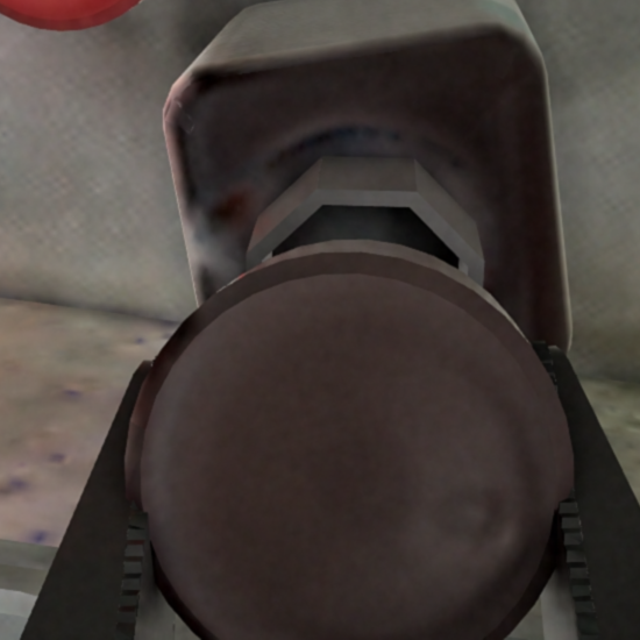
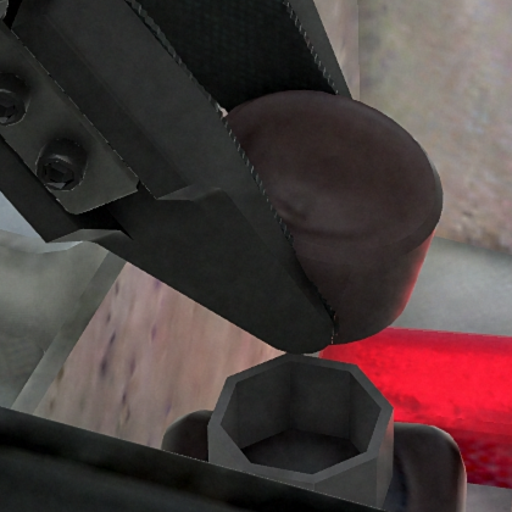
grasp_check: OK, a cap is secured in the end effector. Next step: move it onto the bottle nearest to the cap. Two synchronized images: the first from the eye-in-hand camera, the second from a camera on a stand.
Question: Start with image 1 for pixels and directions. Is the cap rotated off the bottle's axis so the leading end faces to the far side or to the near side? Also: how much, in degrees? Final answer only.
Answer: 15° to the far side
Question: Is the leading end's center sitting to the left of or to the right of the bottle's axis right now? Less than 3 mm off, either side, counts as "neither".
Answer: neither
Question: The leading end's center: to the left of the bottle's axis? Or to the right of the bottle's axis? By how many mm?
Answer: 0.2 mm left
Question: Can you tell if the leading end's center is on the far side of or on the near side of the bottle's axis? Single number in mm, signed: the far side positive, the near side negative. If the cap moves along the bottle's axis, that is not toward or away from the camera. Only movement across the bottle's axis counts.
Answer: 0.4
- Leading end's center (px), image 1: (354, 431)
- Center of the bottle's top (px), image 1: (362, 303)
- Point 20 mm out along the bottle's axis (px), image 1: (358, 396)
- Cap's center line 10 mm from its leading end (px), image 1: (352, 462)
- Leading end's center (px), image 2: (297, 260)
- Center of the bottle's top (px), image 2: (301, 416)
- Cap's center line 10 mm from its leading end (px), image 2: (318, 201)
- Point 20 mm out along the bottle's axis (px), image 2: (300, 294)
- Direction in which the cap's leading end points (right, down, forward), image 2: [-0.23, 0.70, 0.68]
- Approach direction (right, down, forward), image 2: [0.02, 0.77, 0.64]
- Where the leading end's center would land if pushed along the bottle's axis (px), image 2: (298, 414)
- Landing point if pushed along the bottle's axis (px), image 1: (360, 307)
